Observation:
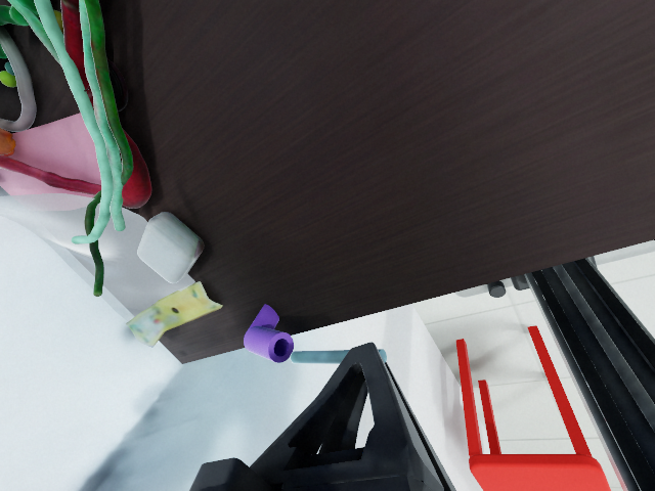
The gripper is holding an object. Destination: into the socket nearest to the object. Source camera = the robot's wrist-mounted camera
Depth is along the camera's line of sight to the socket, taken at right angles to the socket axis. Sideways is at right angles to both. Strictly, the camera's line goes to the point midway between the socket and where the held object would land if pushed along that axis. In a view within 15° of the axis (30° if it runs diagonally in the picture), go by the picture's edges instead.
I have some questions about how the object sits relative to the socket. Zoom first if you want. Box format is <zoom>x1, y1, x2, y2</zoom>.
<zoom>250, 280, 360, 390</zoom>
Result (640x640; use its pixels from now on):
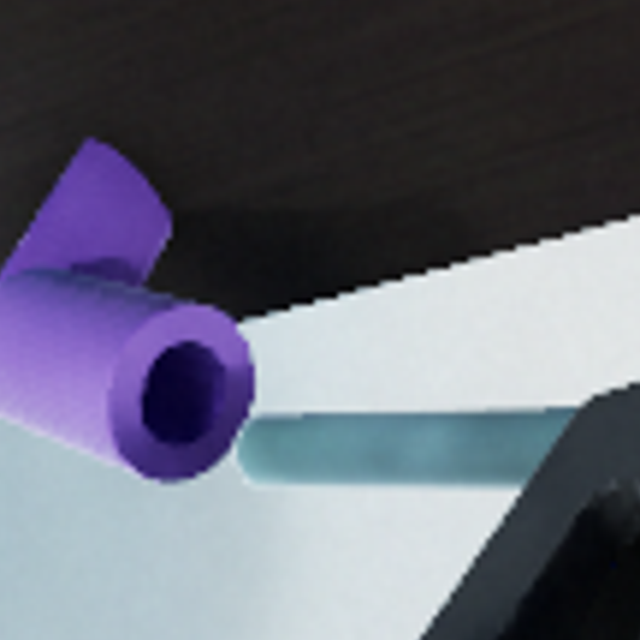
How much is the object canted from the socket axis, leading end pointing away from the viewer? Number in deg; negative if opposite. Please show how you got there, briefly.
Leading end at (259, 450)
30 mm back along its center line: (454, 449)
If it were straight, that would be at (420, 508)
The difference has a component of 21.5 px away from the viewer
At about 7.6 px/mm, that's 21.5 / 7.6 = 2.8 mm
Its back end leans asin(2.8 / 30) = 5° that way, so its leading end points toward the viewer
So: -5
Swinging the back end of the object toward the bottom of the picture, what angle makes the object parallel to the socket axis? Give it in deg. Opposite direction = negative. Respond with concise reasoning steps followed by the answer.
Leading end at (259, 450)
30 mm back along its center line: (454, 449)
If it were straight, that would be at (420, 508)
The difference has a component of 66.9 px toward the top of the picture
At about 10.65 px/mm, that's 66.9 / 10.65 = 6.3 mm
Its back end leans asin(6.3 / 30) = 12° that way, so its leading end points toward the bottom of the picture
So: 12
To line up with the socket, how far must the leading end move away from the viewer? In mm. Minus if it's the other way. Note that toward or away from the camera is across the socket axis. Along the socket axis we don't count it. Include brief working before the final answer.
Leading end at (259, 450), socket at (184, 393)
Gap along the axis ≈ 10.7 mm
Pushed straight in, it lands at (210, 433)
Its miss has a component of 38.3 px away from the viewer
Scale that way ≈ 7.17 px/mm
Offset = 38.3 / 7.17 = 5.3 mm
So: -5.3
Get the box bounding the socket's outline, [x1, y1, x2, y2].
[139, 340, 226, 446]
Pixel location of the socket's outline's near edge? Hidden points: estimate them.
(143, 378)
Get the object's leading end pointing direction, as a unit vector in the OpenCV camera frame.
[-0.74, 0.24, 0.63]
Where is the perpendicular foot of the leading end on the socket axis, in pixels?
(231, 408)
